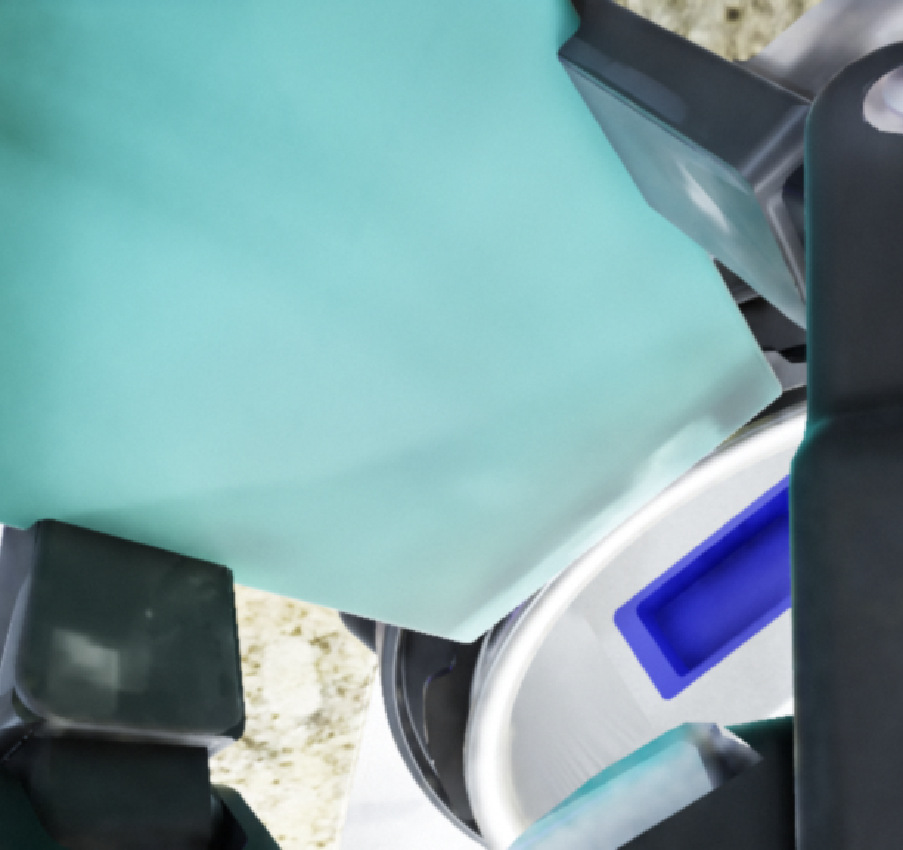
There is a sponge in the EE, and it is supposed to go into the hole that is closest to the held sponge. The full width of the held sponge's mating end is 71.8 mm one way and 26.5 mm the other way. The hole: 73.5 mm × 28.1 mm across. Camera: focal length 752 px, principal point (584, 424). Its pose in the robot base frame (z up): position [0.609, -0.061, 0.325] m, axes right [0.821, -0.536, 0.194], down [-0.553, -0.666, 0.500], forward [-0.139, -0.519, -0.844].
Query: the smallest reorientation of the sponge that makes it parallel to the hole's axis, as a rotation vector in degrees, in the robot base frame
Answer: [4, 1, -1]

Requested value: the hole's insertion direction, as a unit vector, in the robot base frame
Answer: [0.00, -0.88, -0.48]

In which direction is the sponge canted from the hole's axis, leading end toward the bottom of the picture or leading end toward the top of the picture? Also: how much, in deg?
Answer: Down, 3°

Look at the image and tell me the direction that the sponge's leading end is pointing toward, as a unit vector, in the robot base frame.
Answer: [0.03, -0.91, -0.42]

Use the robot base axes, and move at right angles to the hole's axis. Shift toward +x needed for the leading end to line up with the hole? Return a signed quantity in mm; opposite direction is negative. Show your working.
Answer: Move to the right ≈ 3.7 mm, along [0.89, -0.22, 0.41]
Move toward the bottom of the picture ≈ -3.2 mm, along [-0.46, -0.42, 0.78]
x: 3.7 × 0.89 + -3.2 × -0.46 = 4.8 mm
Answer: 4.8

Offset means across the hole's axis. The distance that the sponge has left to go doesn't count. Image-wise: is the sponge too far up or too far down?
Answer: Too far down

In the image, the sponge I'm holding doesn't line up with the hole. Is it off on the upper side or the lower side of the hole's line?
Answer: lower

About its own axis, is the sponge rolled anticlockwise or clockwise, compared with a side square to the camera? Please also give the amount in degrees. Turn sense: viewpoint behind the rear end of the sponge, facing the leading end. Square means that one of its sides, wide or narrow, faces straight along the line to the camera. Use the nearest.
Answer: Clockwise, 16°

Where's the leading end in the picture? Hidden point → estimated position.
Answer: (588, 472)

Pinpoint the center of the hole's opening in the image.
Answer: (743, 574)

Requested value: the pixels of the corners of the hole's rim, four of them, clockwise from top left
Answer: (632, 608), (804, 473), (863, 538), (680, 679)

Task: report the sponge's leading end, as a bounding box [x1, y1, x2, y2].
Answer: [418, 304, 787, 648]

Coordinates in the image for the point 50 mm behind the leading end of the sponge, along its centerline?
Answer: (423, 344)

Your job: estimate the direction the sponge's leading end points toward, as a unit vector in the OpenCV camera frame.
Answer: [0.43, 0.38, 0.82]

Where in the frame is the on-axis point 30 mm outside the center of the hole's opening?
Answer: (723, 556)

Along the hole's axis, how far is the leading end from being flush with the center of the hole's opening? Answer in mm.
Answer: Unclear from nearly end-on: about 108 to 135 mm. A side view would help.

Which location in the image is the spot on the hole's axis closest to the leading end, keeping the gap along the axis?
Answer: (607, 453)

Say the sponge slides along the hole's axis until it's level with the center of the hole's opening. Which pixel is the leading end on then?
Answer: (732, 585)

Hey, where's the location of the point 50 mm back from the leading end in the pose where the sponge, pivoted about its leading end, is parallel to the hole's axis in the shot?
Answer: (440, 356)
